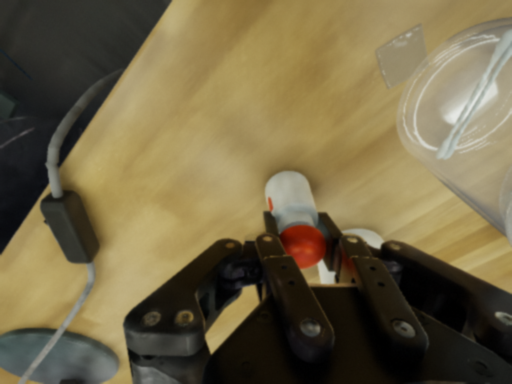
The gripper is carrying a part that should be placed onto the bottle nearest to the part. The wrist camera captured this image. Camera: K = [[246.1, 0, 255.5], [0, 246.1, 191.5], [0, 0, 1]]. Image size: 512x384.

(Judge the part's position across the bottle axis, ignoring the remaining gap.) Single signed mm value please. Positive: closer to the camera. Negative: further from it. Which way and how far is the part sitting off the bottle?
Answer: -3
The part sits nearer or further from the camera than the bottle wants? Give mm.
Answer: Further, 3 mm.
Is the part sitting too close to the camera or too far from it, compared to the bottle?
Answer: Too far
